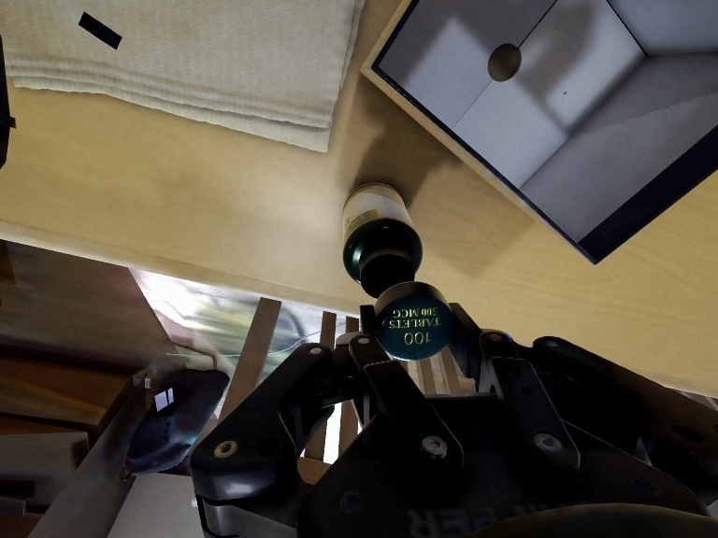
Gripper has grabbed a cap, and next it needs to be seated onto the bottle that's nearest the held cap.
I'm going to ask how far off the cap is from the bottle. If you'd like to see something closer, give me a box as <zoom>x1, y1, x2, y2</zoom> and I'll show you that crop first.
<zoom>330, 240, 480, 390</zoom>
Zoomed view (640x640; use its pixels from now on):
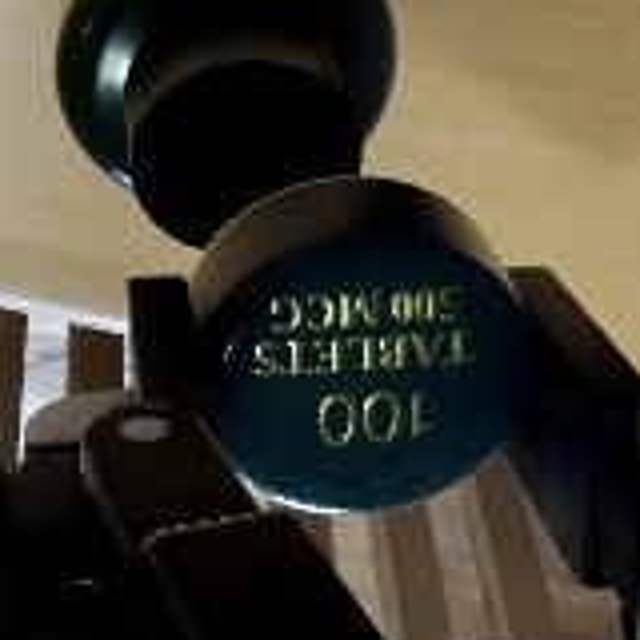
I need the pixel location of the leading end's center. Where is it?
[343, 311]
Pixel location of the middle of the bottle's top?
[246, 162]
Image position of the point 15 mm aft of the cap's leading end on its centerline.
[362, 389]
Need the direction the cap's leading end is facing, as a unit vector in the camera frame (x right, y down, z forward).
[0.00, -0.46, 0.89]
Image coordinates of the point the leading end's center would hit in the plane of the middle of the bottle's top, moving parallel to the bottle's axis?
[316, 215]
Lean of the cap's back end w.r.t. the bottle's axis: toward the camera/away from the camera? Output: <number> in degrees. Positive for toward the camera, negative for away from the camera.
4.5
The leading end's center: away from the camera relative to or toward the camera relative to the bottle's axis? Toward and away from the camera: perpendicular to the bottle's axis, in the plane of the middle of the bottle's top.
away
